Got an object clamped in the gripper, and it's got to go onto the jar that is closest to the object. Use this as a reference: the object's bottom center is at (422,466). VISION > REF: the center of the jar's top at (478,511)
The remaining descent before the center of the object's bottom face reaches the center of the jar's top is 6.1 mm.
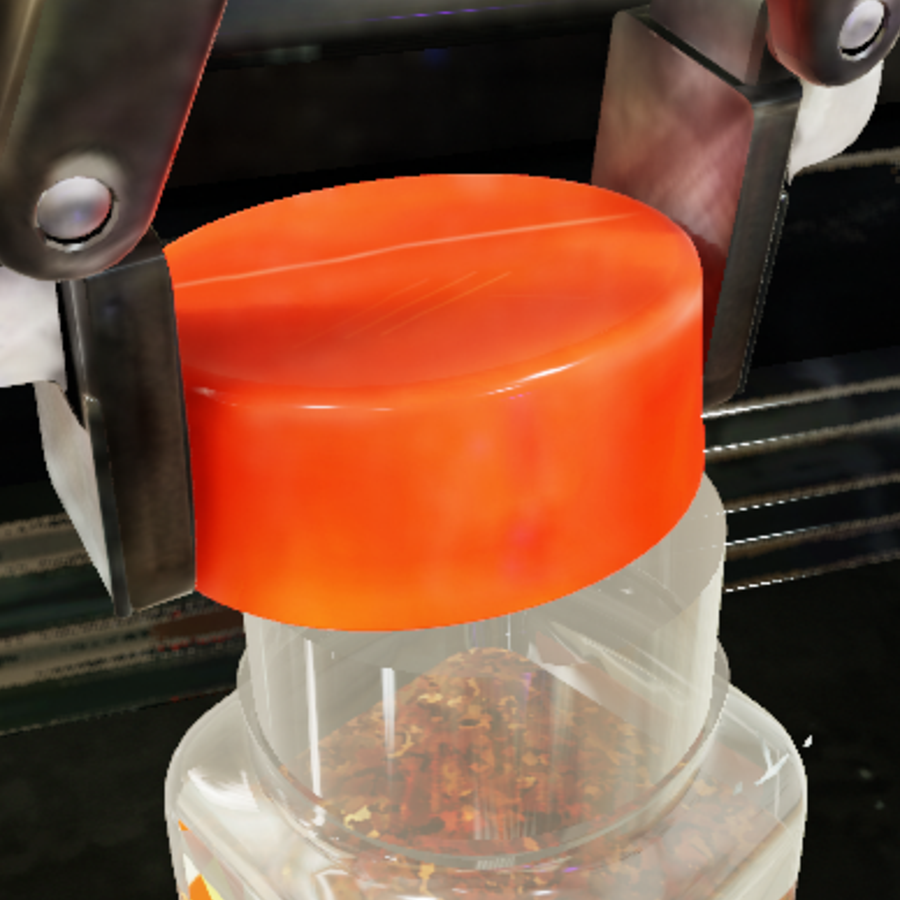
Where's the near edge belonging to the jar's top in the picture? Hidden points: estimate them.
(489,674)
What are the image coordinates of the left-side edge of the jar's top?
(232,519)
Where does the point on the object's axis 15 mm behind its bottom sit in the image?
(407,330)
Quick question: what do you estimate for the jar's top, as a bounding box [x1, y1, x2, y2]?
[235, 393, 728, 672]
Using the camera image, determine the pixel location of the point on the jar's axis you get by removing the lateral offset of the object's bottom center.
(477,460)
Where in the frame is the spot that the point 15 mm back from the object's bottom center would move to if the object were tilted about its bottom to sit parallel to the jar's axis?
(416,333)
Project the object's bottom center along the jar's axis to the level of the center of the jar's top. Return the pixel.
(424,517)
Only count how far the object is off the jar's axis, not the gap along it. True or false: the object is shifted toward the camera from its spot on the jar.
True
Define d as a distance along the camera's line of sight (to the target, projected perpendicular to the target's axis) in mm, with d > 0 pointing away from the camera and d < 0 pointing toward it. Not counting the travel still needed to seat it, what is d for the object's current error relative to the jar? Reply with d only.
-0.8
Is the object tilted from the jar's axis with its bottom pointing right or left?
right
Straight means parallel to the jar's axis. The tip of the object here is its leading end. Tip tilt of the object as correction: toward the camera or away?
As correction, the tip should be tilted 2° away from the camera.
